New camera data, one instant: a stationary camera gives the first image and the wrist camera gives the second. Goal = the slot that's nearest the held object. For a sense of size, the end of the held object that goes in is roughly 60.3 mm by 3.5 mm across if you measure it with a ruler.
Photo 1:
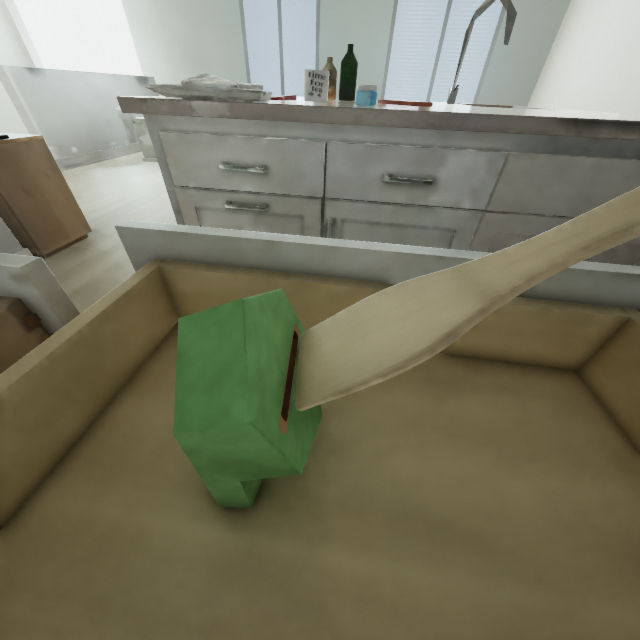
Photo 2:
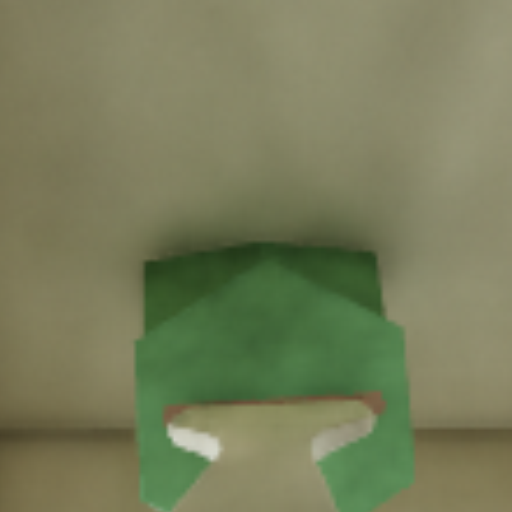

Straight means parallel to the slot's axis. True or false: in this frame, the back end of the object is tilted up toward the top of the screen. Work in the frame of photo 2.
False
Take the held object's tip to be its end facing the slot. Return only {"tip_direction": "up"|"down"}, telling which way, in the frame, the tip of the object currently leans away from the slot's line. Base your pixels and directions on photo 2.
{"tip_direction": "up"}
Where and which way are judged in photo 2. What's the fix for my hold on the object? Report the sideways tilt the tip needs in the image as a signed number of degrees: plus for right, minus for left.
-2°
